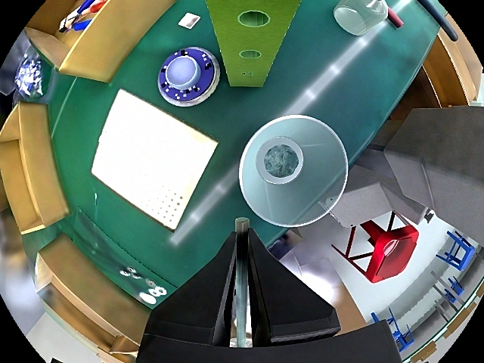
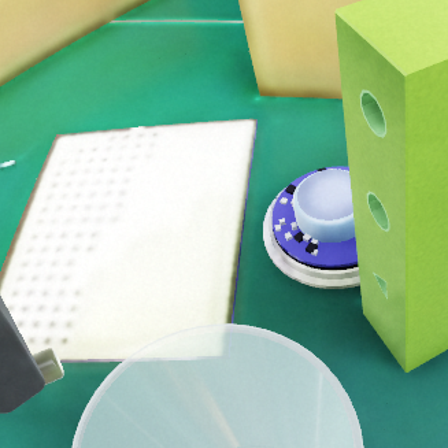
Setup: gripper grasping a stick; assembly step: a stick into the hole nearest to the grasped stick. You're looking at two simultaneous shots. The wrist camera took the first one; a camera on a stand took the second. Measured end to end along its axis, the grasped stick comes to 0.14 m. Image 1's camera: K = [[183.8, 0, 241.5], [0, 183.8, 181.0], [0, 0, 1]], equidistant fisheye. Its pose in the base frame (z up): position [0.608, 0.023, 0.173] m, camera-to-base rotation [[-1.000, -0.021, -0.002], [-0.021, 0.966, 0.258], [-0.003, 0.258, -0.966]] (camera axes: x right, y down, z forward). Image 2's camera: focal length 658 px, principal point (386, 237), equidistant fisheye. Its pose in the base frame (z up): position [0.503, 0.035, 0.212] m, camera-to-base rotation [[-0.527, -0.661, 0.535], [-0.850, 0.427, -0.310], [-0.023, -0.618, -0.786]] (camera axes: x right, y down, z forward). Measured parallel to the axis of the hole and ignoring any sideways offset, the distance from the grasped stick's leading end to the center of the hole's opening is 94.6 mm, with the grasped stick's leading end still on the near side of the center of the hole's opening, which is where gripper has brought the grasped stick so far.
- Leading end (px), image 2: (58, 361)
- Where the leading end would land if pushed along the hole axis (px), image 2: (373, 206)
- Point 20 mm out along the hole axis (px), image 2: (313, 243)
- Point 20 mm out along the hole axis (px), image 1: (249, 87)
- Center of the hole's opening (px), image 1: (250, 54)
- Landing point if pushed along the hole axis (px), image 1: (246, 54)
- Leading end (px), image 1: (242, 219)
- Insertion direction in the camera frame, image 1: [0.02, -0.97, -0.26]
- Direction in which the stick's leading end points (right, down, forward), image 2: [0.84, -0.36, 0.41]
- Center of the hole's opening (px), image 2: (378, 211)
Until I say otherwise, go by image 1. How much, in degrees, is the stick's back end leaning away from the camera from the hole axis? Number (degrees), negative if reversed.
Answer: -7
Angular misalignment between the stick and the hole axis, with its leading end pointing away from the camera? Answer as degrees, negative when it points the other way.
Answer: 7
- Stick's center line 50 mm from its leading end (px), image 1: (241, 284)
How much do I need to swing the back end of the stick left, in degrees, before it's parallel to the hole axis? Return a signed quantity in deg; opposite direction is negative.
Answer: 1
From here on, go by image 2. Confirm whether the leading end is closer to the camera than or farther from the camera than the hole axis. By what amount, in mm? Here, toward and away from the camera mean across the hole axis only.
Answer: Farther, 1.3 mm
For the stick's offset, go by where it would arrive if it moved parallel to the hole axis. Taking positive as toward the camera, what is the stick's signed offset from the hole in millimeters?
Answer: -1.3 mm
